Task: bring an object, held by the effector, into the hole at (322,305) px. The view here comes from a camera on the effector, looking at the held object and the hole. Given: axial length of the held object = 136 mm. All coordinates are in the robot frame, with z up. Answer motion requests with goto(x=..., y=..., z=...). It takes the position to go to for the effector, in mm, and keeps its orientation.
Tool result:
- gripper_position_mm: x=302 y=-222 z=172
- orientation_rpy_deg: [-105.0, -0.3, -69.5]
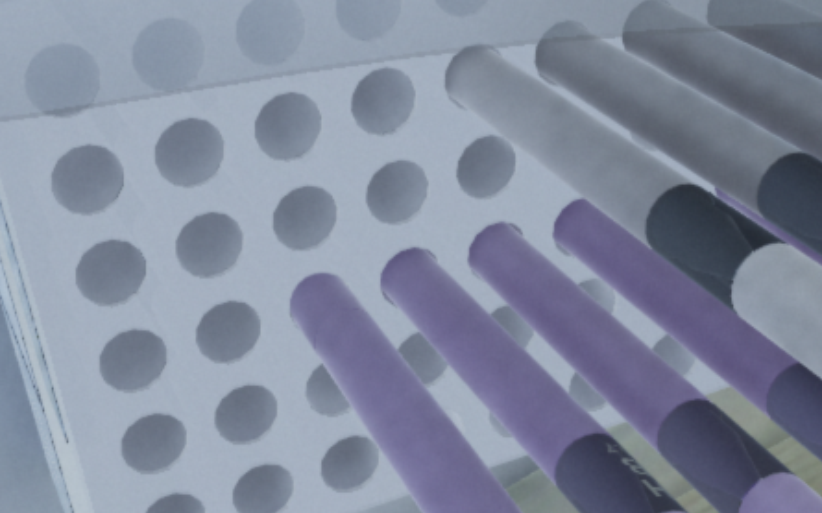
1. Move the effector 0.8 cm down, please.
goto(x=302, y=-222, z=164)

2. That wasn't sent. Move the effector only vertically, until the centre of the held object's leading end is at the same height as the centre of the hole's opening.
goto(x=302, y=-222, z=163)

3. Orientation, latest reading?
[-105.0, -0.3, -69.5]
